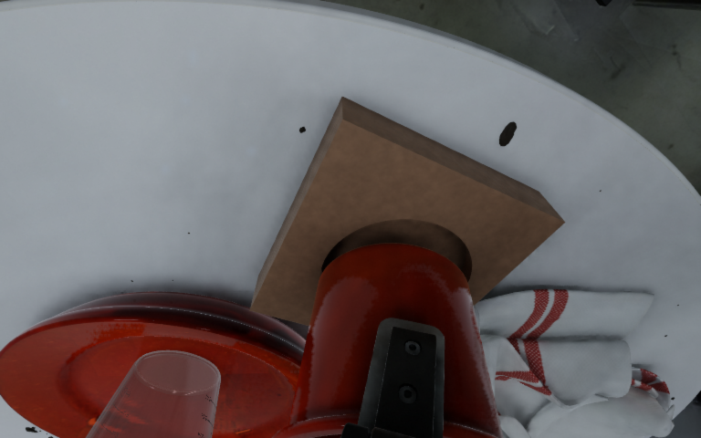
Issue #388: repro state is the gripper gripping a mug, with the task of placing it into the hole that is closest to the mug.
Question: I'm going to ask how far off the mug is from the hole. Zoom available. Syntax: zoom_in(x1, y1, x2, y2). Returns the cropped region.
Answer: zoom_in(280, 168, 550, 438)
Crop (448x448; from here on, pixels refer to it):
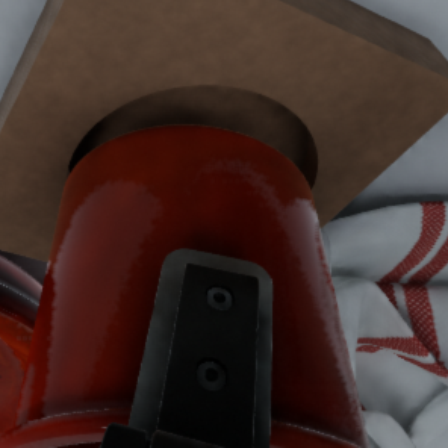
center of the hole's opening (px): (191, 183)
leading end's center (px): (184, 203)
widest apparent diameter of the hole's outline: 253 px
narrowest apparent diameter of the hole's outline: 171 px
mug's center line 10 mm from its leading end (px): (184, 229)
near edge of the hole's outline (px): (176, 87)
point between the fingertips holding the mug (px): (211, 292)
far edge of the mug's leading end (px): (196, 267)
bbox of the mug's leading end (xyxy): [68, 120, 306, 266]
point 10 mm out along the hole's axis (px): (195, 207)
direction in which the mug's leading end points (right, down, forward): [0.09, -0.66, 0.75]
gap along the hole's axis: 0.0072 m
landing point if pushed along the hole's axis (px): (181, 187)
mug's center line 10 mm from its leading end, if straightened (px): (188, 228)
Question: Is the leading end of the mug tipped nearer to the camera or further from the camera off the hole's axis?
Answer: nearer
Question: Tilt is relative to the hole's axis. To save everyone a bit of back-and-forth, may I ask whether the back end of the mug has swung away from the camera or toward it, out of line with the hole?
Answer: Away
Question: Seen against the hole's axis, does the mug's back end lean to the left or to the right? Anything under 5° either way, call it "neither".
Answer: left
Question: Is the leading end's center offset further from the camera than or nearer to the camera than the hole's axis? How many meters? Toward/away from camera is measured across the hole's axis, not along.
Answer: 0.0011 m further
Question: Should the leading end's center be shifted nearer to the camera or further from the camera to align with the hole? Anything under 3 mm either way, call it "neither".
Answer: neither
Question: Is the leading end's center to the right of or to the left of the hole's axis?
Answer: left
